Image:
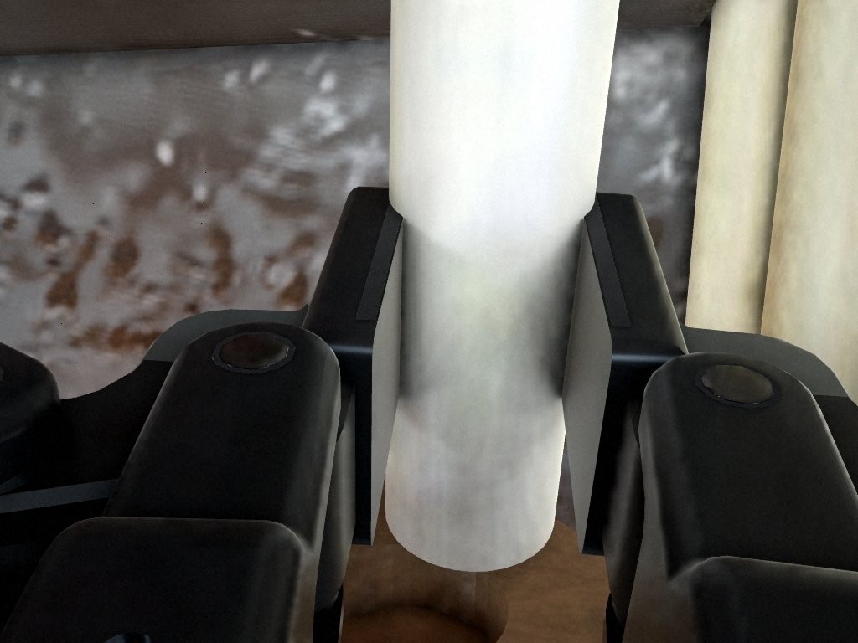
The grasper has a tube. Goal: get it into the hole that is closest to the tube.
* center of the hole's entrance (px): [407, 603]
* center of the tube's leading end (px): [469, 514]
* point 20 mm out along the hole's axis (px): [410, 473]
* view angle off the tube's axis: 49.9°
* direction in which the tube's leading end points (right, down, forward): [-0.03, 0.88, 0.47]

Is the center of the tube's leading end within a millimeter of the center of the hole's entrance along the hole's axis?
no
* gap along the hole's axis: 12.7 mm
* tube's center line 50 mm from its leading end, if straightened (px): [489, 133]
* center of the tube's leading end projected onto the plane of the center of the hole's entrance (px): [465, 593]

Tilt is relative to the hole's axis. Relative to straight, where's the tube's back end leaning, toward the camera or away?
It's leaning toward the camera.

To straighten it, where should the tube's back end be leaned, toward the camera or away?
It should be leaned away from the camera.

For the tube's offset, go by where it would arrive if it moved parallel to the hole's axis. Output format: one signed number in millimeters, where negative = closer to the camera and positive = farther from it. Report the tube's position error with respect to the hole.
2.5

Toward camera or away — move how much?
2.5 mm toward the camera.
